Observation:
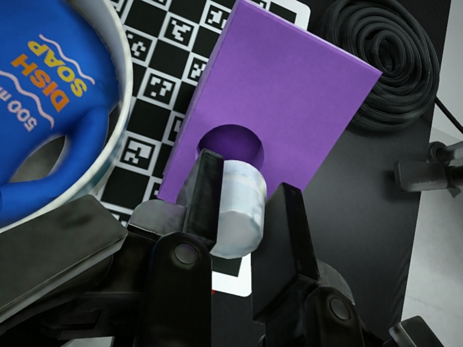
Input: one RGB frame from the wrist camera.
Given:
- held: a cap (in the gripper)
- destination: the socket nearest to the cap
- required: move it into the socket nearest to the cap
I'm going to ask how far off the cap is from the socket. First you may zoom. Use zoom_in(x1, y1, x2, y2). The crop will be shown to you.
zoom_in(150, 120, 310, 280)
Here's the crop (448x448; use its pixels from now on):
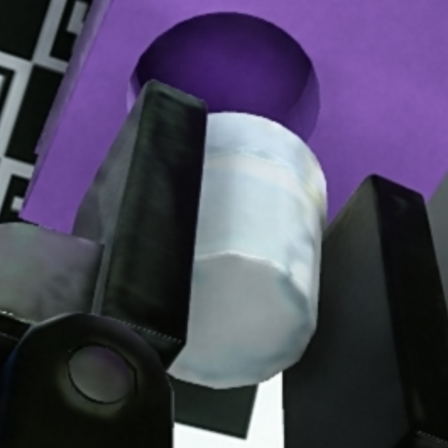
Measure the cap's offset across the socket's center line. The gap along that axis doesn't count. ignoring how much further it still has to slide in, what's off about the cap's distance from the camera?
it's too far
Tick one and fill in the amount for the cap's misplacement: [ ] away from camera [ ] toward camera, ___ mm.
Away from camera, 3 mm
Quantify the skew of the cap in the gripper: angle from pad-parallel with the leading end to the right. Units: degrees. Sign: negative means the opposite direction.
1
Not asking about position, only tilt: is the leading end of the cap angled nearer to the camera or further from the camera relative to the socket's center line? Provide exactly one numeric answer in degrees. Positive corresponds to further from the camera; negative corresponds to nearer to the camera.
-1
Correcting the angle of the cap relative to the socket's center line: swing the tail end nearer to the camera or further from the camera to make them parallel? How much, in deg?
1 deg nearer
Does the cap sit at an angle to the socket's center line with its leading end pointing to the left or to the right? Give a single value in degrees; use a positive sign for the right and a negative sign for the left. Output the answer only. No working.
1
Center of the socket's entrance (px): (223, 103)
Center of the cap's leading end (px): (226, 196)
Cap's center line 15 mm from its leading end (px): (226, 271)
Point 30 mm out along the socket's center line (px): (225, 223)
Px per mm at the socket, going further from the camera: 6.3
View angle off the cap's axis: 34 deg
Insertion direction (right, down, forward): [-0.01, -0.50, 0.87]
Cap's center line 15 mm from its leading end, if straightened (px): (228, 269)
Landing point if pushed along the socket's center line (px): (225, 125)
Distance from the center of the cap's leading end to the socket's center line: 3 mm
